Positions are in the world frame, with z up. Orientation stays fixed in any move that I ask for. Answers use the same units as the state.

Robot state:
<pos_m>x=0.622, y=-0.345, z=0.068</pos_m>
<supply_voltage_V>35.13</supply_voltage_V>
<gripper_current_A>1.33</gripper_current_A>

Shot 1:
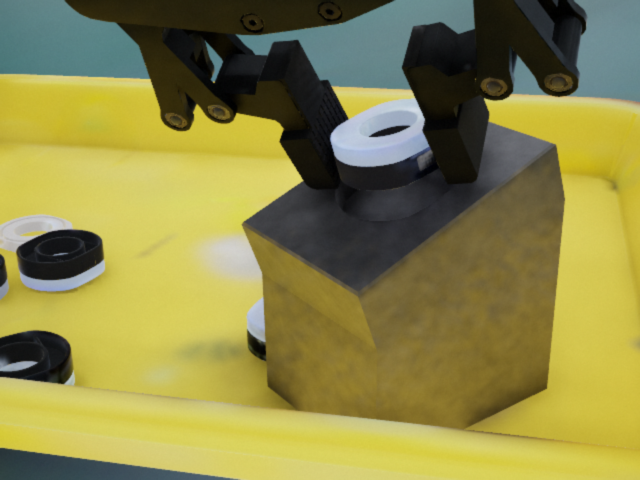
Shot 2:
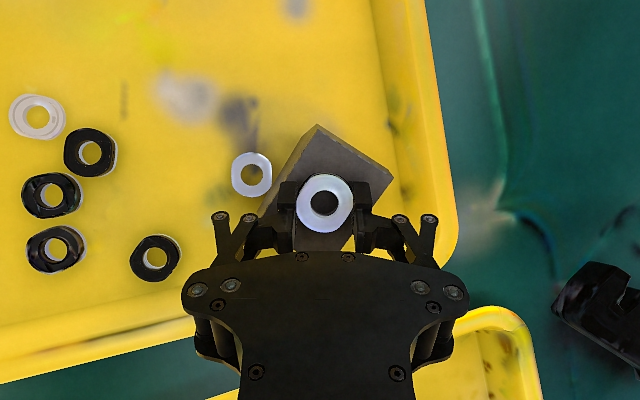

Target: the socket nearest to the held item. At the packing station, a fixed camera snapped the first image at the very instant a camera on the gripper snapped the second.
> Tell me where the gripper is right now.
x=0.622, y=-0.345, z=0.068
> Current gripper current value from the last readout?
1.33 A
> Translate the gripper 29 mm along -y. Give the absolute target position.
x=0.622, y=-0.374, z=0.068
